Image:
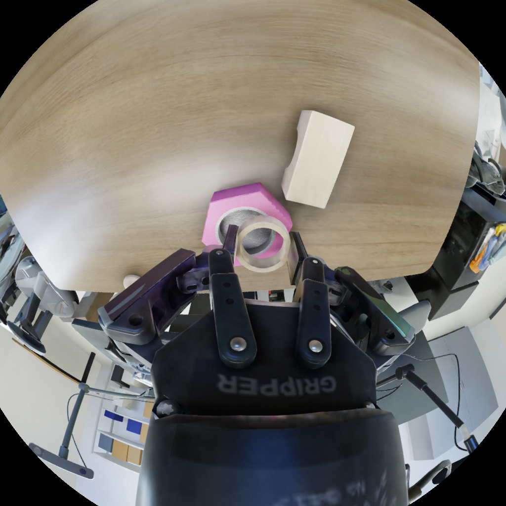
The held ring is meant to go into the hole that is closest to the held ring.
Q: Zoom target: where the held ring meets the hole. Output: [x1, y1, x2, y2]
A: [170, 180, 320, 330]
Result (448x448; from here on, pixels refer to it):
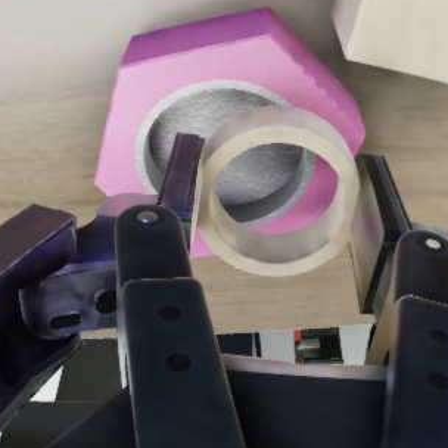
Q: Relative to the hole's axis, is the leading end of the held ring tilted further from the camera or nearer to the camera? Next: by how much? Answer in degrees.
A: Further, 10 deg
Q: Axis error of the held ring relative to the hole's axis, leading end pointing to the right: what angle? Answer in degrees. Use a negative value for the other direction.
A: 1
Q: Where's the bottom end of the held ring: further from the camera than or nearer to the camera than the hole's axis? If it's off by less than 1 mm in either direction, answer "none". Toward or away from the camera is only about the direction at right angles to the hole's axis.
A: Further
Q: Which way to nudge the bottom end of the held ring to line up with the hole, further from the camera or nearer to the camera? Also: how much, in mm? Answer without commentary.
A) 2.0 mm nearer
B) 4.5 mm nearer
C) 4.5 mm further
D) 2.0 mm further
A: A
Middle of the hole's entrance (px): (224, 161)
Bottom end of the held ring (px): (276, 179)
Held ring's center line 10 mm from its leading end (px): (277, 197)
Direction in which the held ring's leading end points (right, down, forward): [0.02, -0.49, 0.87]
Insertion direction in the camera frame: [0.01, -0.64, 0.77]
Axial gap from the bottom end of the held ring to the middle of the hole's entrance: 5.2 mm
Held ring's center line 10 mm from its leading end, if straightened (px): (277, 203)
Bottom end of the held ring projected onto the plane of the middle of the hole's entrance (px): (275, 167)
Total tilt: 10 deg
